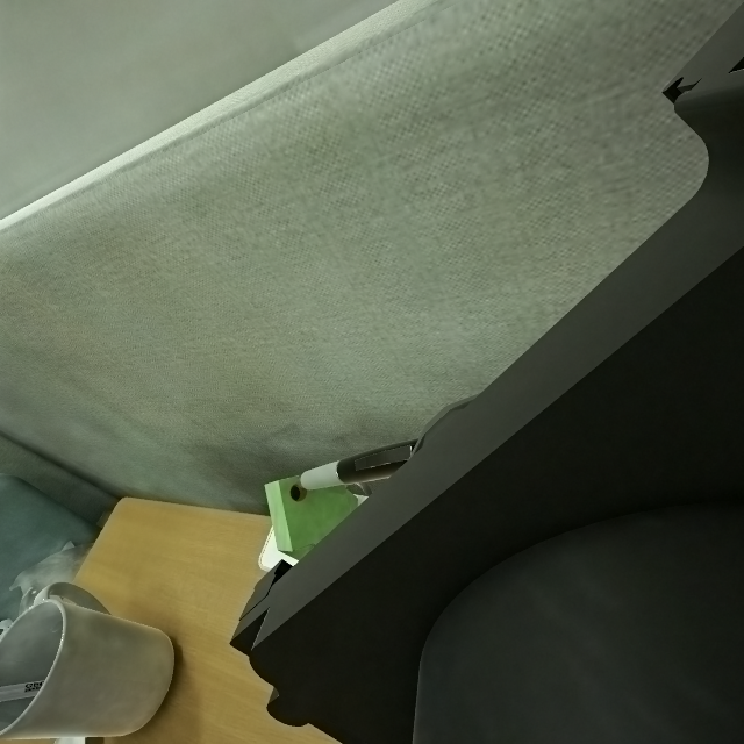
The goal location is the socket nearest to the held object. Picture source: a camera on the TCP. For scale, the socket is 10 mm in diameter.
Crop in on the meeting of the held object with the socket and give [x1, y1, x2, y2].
[220, 450, 340, 570]
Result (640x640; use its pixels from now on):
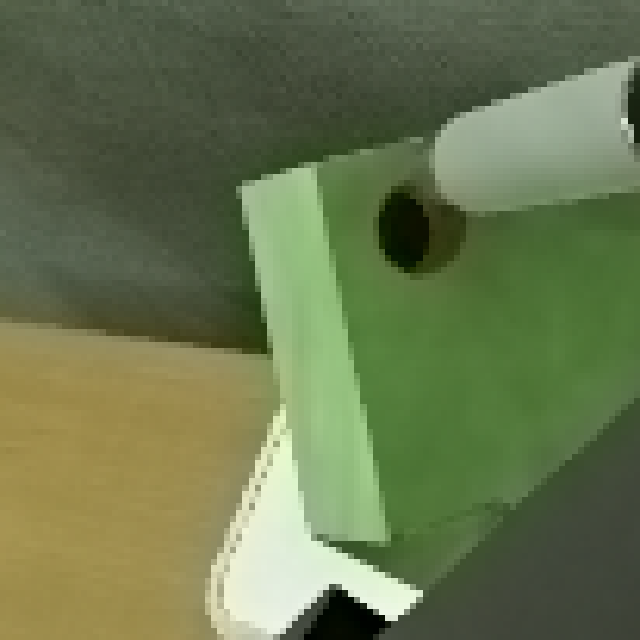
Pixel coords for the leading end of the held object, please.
(417, 177)
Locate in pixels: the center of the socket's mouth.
(422, 226)
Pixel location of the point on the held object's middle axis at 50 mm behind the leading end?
(602, 132)
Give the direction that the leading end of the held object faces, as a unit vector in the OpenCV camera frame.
[-0.48, 0.29, 0.83]
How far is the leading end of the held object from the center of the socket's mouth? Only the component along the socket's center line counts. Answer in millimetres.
3 mm
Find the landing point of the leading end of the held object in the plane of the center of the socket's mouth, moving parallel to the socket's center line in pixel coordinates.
(409, 179)
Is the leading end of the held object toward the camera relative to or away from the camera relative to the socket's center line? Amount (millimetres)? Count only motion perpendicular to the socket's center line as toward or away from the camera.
0 mm
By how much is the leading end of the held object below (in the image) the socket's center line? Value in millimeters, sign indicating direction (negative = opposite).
-5
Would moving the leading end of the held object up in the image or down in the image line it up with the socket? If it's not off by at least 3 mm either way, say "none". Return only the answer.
down
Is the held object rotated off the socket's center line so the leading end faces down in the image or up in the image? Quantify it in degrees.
0 degrees
